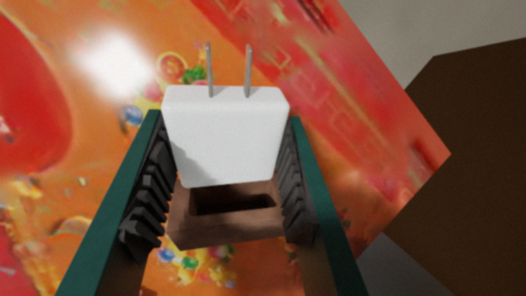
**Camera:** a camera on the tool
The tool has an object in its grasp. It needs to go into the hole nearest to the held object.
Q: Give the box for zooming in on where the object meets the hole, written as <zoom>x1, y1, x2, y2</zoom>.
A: <zoom>70, 0, 360, 290</zoom>
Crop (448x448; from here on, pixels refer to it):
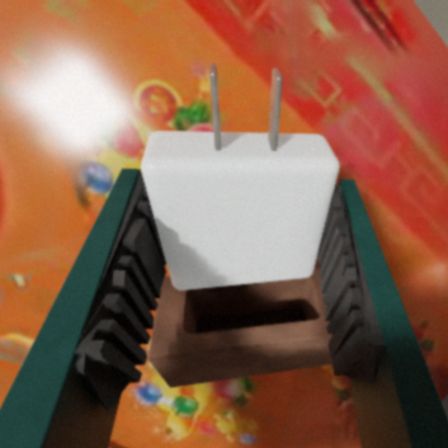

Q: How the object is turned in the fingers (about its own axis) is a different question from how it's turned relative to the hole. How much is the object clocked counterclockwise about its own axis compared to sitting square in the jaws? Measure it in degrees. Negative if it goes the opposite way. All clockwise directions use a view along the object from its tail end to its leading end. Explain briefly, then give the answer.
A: Across its leading end, its midline runs from [176, 273] to [306, 262]
Square in the fingers, that would run from [177, 268] to [307, 267]
So it's rolled about 6° counterclockwise
Answer: +6

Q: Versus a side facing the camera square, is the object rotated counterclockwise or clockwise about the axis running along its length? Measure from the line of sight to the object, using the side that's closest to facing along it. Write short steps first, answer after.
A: Across its leading end, its midline runs from [176, 273] to [306, 262]
Square to the camera, that would run from [177, 269] to [307, 266]
So it's rolled about 5° counterclockwise
Answer: Counterclockwise

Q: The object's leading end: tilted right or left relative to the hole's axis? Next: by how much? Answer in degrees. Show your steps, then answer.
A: Leading end at [245, 267]
50 mm back along its center line: [245, 126]
If it were straight, that would be at [241, 135]
The difference has a component of 4.3 px right
At about 4.65 px/mm, that's 4.3 / 4.65 = 0.9 mm
Its tail end leans asin(0.9 / 50) = 1° that way, so its leading end points left
Answer: Left, 1°

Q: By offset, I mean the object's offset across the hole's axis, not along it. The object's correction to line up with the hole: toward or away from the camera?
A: Toward

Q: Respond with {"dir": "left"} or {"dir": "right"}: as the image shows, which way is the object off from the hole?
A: {"dir": "left"}

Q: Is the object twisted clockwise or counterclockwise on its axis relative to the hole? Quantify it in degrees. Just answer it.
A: Counterclockwise, 2°

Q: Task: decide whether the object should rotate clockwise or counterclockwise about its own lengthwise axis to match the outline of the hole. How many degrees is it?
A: Clockwise, 2°

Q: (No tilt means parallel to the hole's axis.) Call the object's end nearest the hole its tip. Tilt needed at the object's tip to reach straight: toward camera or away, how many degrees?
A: Away, 5°

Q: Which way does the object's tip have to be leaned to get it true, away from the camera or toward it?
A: Away

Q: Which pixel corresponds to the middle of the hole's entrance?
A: [253, 302]

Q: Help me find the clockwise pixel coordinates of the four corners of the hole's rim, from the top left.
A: [186, 285], [312, 275], [322, 318], [182, 334]

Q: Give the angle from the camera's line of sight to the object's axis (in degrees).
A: 39°

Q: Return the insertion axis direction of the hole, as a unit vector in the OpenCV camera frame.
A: [-0.12, 0.66, 0.74]

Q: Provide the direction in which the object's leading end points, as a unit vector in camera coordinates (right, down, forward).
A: [-0.12, 0.73, 0.67]

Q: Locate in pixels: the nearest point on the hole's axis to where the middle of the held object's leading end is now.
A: [254, 288]

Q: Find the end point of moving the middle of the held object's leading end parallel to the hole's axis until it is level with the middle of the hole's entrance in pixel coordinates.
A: [245, 281]
